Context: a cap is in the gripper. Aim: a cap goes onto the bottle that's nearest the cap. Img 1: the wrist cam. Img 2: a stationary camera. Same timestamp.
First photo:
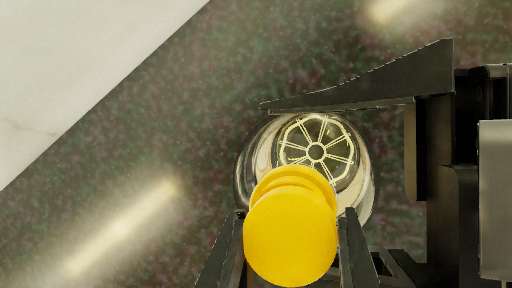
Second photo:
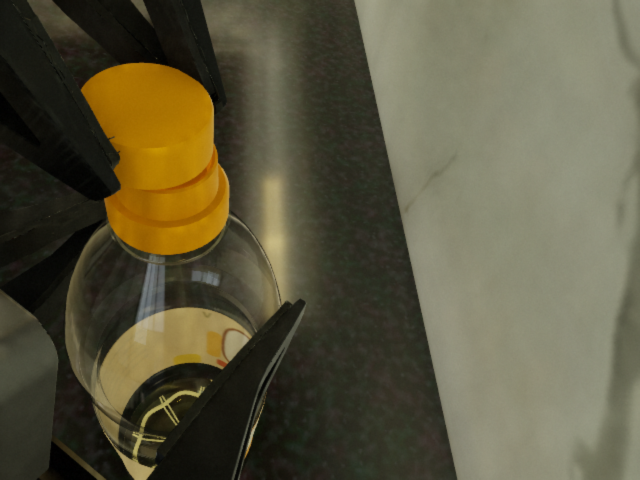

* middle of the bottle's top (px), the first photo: [288, 218]
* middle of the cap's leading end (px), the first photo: [291, 230]
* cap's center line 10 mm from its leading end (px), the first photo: [288, 238]
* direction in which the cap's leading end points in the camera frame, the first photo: [0.18, -0.04, 0.98]
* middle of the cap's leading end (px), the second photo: [150, 143]
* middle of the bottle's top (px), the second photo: [165, 153]
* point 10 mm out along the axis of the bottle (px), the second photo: [162, 121]
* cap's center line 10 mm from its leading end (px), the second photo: [147, 111]
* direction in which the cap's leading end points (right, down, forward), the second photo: [-0.20, 0.57, 0.80]
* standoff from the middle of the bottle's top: 1.6 mm
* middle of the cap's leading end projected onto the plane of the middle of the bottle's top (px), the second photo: [151, 148]
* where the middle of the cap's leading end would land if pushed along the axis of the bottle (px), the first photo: [292, 228]
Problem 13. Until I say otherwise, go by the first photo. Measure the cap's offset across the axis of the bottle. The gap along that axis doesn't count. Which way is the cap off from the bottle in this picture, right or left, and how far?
Right, 2.2 mm
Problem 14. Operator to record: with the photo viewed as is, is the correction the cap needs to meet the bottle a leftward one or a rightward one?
Leftward
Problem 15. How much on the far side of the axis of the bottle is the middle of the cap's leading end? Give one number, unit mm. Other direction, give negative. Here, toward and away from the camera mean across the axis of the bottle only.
2.7
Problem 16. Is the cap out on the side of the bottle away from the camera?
Yes
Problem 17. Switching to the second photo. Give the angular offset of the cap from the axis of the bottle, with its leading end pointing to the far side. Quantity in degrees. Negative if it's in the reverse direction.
1
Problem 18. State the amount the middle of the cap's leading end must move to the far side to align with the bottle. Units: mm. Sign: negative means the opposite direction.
-1.7
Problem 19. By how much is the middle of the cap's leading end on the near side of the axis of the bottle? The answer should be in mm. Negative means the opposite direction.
-1.7
